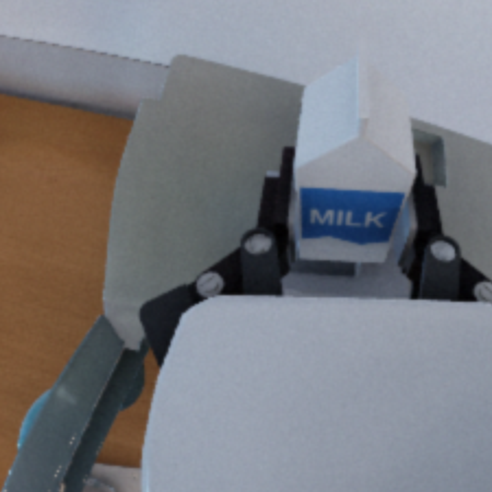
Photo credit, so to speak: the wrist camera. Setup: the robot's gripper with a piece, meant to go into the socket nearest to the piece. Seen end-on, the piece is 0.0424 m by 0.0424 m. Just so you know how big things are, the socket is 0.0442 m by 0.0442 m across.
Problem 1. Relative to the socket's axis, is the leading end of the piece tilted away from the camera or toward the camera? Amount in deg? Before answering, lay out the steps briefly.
Leading end at (342, 224)
50 mm back along its center line: (351, 164)
If it were straight, that would be at (350, 173)
The difference has a component of 8.8 px away from the camera
At about 2.04 px/mm, that's 8.8 / 2.04 = 4.3 mm
Its rear end leans asin(4.3 / 50) = 5° that way, so its leading end points toward the camera
Answer: 5 degrees toward
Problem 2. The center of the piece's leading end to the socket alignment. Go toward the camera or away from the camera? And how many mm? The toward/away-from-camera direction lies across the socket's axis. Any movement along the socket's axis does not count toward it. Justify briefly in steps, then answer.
Leading end at (342, 224), socket at (319, 236)
Gap along the axis ≈ 13.2 mm
Pushed straight in, it lands at (341, 234)
Its miss has a component of 2.9 px away from the camera
Scale that way ≈ 1.68 px/mm
Offset = 2.9 / 1.68 = 1.7 mm
Answer: 1.7 mm toward
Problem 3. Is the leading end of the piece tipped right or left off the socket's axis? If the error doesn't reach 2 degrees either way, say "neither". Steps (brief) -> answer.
Leading end at (342, 224)
50 mm back along its center line: (351, 164)
If it were straight, that would be at (350, 173)
The difference has a component of 0.1 px left
At about 2.44 px/mm, that's 0.1 / 2.44 = 0.0 mm
Its rear end leans asin(0.0 / 50) = 0° that way
Answer: neither
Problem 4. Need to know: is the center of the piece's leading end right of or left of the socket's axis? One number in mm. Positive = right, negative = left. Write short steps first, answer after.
Leading end at (342, 224), socket at (319, 236)
Gap along the axis ≈ 13.2 mm
Pushed straight in, it lands at (341, 234)
Its miss has a component of 21.3 px right
Scale that way ≈ 1.84 px/mm
Offset = 21.3 / 1.84 = 11.6 mm
Answer: 11.6
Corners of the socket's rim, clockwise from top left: (284, 197), (361, 203), (359, 277), (275, 271)
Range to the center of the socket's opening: 21.6 cm
